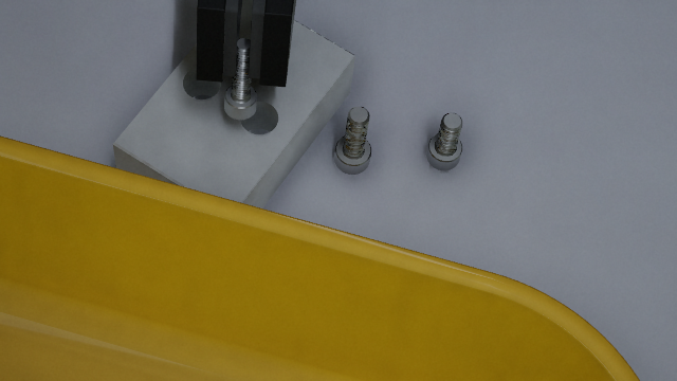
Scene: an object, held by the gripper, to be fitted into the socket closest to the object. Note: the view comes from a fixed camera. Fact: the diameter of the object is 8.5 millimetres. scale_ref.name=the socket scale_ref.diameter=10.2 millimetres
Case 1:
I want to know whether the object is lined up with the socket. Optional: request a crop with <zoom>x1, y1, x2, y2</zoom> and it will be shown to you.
<zoom>140, 10, 280, 150</zoom>
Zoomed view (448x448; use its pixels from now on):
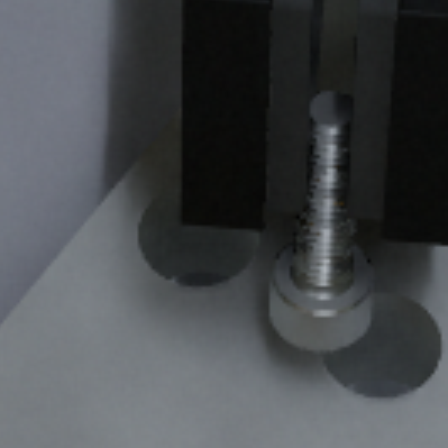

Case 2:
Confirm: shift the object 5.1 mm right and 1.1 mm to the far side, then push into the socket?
Not yet. Swing the object's upper end 9° to the near side, pivoting on its bottom. Then make that move, and slide it straight in.

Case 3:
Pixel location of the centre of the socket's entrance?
(381, 345)

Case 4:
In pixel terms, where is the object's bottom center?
(320, 314)

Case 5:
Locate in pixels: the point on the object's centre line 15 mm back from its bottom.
(326, 198)

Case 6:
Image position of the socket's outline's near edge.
(380, 398)

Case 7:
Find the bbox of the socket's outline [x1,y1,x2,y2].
[320, 292, 441, 398]

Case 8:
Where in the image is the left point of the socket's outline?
(320, 343)

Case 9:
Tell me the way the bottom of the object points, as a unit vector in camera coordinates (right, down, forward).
[-0.09, 0.58, 0.81]

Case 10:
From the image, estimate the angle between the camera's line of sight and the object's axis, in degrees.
38°

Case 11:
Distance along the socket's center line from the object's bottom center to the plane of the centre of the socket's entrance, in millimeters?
6.7 mm

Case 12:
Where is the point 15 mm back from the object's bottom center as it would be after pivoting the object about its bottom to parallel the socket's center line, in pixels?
(321, 222)

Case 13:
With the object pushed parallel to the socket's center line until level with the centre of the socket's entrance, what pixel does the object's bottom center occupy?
(319, 354)
